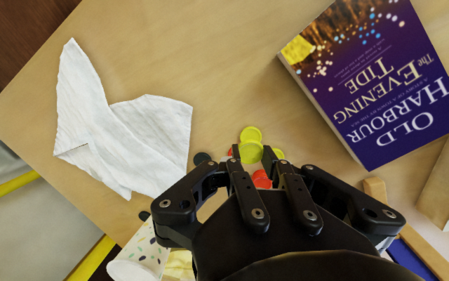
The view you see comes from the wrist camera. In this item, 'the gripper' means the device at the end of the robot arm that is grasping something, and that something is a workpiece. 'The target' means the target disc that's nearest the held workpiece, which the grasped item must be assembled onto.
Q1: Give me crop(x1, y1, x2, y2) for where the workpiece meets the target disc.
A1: crop(200, 80, 300, 180)
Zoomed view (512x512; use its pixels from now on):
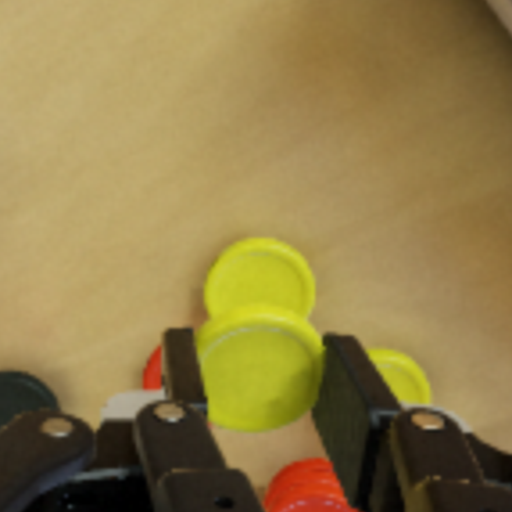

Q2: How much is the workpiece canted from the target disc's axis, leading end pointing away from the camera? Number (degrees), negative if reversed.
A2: -6

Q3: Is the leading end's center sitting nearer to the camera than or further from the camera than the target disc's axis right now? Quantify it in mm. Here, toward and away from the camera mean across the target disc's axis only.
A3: 6 mm nearer

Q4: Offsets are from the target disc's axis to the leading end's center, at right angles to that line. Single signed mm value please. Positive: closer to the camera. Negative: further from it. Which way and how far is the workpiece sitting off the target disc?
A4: 6

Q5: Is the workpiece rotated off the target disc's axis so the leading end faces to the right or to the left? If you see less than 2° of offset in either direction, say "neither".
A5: left

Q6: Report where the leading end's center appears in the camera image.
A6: (252, 363)

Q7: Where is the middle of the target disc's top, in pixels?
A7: (258, 296)

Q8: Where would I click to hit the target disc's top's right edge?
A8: (315, 294)

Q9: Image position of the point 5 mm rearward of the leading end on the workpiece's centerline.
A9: (255, 376)

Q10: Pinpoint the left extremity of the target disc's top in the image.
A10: (203, 297)

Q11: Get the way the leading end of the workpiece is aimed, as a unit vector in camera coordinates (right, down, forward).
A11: [0.02, -0.51, 0.86]

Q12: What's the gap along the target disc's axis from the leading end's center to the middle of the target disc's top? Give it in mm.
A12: Can't tell exactly from this far: roughly 45 to 68 mm. A closer look would settle it.

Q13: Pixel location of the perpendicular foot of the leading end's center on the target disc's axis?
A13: (261, 386)

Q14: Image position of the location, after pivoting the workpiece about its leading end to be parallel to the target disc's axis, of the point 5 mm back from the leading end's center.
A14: (252, 374)

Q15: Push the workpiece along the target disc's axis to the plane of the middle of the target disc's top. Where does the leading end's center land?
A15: (252, 277)
